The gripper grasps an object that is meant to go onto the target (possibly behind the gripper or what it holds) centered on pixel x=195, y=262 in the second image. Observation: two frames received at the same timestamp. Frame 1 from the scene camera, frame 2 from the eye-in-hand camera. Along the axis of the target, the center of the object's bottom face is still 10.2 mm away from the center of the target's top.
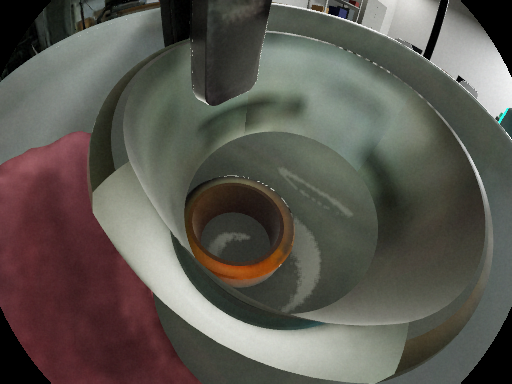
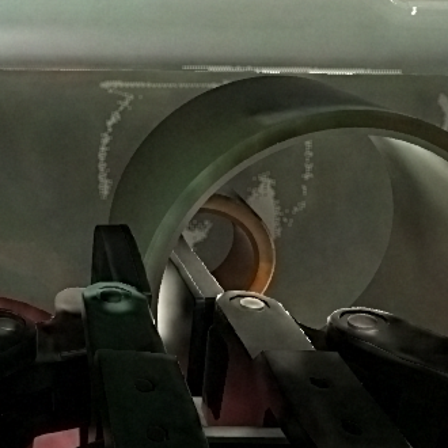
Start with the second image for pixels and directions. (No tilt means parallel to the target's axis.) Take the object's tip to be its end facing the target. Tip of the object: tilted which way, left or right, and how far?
3° to the left

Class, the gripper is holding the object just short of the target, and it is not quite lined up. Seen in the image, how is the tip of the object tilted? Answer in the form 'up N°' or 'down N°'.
up 2°

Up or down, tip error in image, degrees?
Up 2°

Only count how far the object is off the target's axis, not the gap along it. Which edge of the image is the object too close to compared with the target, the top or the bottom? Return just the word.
top

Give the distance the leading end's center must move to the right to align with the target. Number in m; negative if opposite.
-0.0141

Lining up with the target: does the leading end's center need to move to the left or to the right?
Left
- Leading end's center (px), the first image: [293, 201]
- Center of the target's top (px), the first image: [236, 219]
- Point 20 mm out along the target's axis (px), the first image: [237, 187]
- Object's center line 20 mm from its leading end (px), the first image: [312, 165]
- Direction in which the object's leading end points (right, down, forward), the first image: [-0.12, 0.54, 0.84]
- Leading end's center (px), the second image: [257, 229]
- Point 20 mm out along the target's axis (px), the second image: [210, 289]
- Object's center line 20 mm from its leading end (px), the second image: [284, 258]
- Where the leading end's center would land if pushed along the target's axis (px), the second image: [247, 218]
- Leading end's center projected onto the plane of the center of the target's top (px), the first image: [286, 215]
